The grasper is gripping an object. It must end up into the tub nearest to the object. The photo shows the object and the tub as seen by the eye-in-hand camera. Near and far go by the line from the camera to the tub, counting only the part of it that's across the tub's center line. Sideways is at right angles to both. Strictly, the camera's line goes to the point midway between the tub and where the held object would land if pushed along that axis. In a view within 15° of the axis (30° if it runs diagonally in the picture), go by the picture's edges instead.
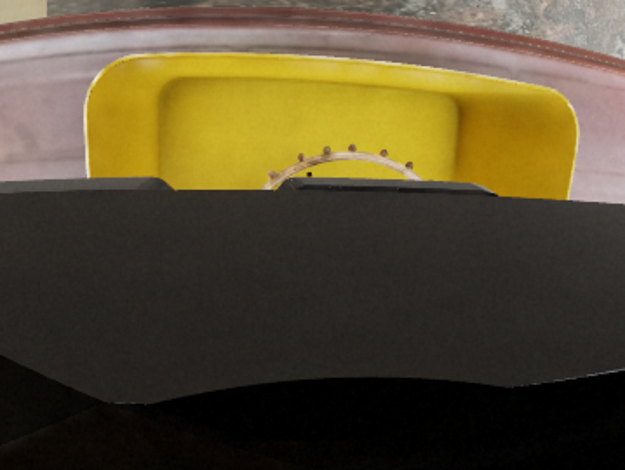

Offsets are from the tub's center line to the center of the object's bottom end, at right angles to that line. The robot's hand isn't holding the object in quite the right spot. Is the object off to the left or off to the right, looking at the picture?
It's off to the left.

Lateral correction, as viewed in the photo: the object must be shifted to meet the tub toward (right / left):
Right

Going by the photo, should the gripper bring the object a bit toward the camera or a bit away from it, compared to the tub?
A bit toward the camera, 3.5 mm.

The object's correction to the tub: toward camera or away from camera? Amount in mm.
Toward camera, 3.5 mm.
